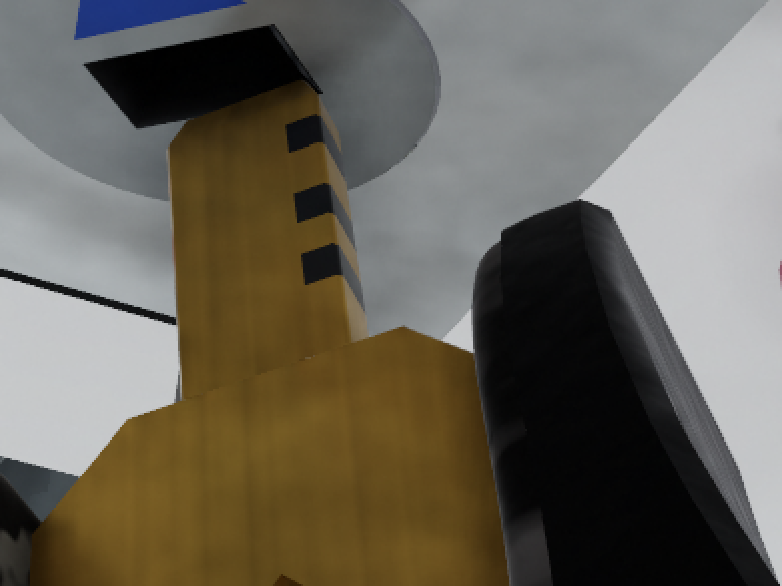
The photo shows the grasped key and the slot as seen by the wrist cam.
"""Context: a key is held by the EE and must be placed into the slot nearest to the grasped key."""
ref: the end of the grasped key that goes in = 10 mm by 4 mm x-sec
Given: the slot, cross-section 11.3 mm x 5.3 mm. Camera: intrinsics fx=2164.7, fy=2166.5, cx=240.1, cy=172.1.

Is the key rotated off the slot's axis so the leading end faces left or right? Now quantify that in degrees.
9° left

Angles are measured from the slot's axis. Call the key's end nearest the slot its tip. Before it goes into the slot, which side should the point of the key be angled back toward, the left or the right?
It should be angled back toward the right.

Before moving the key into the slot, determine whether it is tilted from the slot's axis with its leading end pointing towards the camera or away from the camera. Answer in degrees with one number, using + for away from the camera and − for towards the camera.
15

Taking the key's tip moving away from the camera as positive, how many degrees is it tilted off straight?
15°

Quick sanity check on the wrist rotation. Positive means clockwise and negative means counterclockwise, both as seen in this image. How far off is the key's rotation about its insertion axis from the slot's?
2°

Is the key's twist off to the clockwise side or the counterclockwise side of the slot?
clockwise

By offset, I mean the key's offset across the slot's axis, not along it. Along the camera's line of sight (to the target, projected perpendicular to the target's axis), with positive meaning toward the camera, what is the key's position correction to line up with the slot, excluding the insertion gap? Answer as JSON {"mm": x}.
{"mm": -0.7}

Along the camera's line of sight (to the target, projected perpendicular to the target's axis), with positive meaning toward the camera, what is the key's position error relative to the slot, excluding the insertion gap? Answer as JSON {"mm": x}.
{"mm": 0.7}

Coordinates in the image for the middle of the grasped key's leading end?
[249, 109]

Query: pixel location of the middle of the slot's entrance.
[202, 78]

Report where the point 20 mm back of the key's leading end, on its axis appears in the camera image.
[273, 343]

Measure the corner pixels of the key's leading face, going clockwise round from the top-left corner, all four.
[173, 117], [307, 68], [325, 101], [193, 150]

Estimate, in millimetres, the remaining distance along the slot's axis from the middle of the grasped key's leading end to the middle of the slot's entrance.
2.4 mm

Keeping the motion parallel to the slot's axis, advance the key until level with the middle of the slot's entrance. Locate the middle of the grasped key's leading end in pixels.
[253, 79]
